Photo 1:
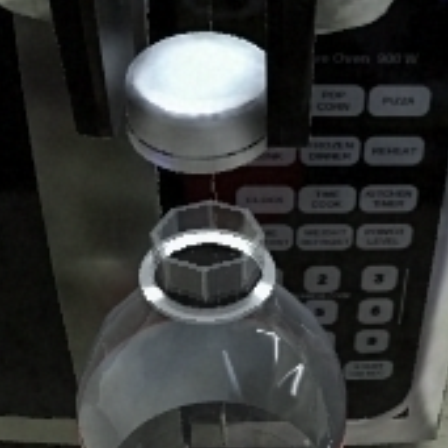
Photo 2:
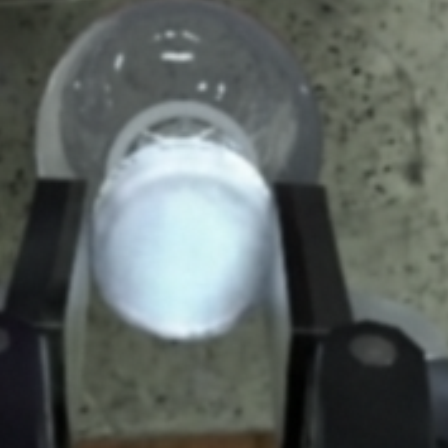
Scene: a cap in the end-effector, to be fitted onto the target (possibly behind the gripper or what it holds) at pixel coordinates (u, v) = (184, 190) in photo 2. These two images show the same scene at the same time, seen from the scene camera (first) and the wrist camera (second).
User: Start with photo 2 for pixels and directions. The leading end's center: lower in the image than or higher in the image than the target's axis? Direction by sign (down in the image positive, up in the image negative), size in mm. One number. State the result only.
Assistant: 0

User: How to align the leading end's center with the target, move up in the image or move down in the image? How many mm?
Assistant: 0 mm

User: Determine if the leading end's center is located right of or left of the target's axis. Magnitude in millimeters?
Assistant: 0 mm

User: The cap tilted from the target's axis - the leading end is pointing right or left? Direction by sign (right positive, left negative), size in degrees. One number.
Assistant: 1

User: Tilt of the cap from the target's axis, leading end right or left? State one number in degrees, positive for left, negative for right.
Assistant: -1

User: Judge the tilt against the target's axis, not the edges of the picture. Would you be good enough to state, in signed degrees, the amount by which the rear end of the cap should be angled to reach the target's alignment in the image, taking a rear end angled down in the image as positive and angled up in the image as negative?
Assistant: -8°

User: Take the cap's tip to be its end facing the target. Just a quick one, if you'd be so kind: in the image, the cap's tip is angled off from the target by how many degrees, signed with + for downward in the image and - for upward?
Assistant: -8°
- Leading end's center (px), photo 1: [202, 123]
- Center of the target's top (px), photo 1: [207, 233]
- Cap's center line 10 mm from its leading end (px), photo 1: [199, 79]
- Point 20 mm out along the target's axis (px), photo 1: [204, 149]
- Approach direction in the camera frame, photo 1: [-0.06, 0.85, 0.52]
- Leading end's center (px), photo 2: [183, 227]
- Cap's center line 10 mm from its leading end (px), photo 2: [183, 254]
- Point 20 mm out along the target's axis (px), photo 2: [184, 217]
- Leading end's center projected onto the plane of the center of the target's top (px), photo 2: [183, 191]
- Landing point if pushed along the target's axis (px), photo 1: [206, 234]

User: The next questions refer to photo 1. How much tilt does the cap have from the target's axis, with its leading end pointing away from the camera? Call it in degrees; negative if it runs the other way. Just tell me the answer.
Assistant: 8

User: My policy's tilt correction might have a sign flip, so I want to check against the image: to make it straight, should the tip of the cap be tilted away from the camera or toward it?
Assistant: The tip should be tilted toward the camera.

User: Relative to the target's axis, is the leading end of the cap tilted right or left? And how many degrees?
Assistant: 1° right
